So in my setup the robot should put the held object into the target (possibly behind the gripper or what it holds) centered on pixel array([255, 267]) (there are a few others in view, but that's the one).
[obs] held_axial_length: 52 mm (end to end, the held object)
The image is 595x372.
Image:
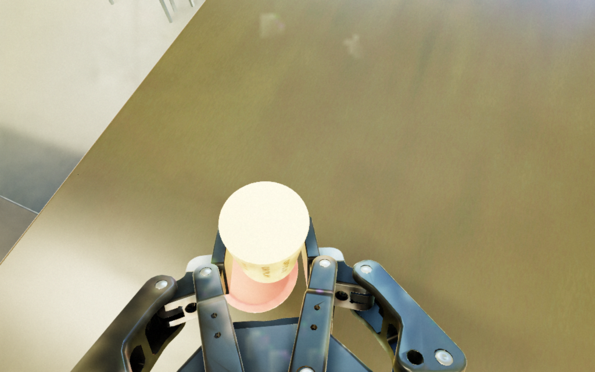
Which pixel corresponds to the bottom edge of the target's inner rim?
[254, 305]

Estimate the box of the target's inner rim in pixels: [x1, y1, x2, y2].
[220, 233, 291, 304]

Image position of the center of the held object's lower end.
[267, 253]

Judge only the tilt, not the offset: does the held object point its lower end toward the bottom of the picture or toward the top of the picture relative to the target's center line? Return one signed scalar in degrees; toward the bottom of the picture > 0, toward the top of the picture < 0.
7

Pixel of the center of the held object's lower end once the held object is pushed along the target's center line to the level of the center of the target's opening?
[268, 255]

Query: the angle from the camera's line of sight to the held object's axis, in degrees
19

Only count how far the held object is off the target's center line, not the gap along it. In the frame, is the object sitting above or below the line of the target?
Above

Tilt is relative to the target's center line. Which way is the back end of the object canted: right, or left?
It's canted right.

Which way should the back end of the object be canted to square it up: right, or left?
It should be canted left.

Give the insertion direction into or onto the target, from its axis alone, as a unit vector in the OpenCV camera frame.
[0.03, 0.40, 0.92]

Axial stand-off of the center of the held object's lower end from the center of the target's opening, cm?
Hard to tell from nearly end-on: probably 0 to 0.9 cm. A look from the side would help.

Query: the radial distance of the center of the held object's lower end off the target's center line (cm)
1.1
